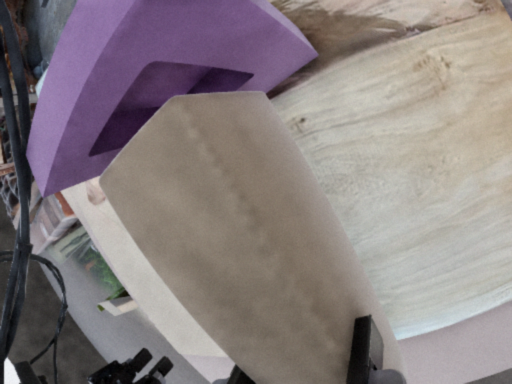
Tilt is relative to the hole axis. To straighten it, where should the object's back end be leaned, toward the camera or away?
It should be leaned toward the camera.
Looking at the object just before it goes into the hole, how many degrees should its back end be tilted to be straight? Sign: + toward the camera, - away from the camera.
+4.3°
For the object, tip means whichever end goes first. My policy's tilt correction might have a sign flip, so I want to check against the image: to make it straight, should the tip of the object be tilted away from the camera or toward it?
The tip should be tilted away from the camera.
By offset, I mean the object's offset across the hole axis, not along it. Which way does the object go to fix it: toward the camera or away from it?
Away from the camera, 2.9 mm.
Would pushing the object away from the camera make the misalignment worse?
No
